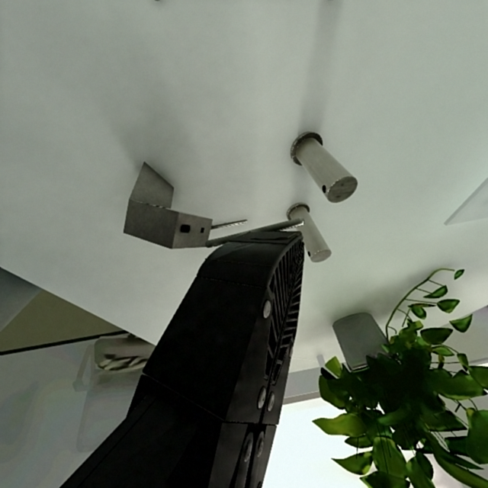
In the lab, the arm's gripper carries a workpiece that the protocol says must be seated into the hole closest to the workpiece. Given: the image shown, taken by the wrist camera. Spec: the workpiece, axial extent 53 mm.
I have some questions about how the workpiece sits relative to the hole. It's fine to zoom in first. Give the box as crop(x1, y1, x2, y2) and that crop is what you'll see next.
crop(160, 190, 260, 290)
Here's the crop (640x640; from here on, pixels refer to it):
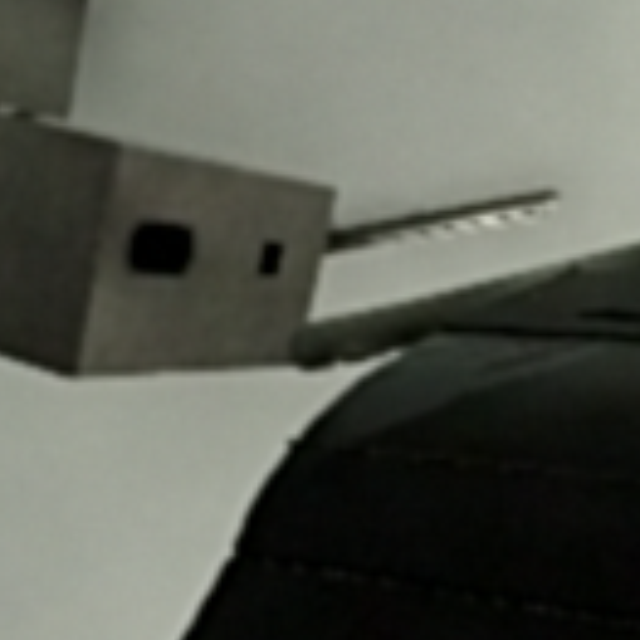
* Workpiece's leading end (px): (293, 353)
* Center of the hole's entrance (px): (161, 248)
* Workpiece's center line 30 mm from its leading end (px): (624, 272)
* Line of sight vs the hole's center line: 52.4 degrees
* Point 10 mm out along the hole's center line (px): (250, 273)
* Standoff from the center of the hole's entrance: 17.5 mm
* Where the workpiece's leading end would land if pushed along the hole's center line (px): (133, 304)
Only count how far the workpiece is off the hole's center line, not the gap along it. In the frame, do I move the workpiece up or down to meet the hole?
up
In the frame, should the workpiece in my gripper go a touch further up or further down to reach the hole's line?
up
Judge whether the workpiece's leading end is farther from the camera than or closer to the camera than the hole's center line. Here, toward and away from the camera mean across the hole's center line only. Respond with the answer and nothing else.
Closer
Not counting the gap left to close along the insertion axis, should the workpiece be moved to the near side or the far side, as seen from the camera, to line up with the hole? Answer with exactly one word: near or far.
far
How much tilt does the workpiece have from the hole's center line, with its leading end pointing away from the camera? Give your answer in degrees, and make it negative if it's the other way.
-1.4
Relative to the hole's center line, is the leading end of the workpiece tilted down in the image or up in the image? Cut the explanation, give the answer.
Down
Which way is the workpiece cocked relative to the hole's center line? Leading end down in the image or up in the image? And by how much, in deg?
Down, 27.6 degrees
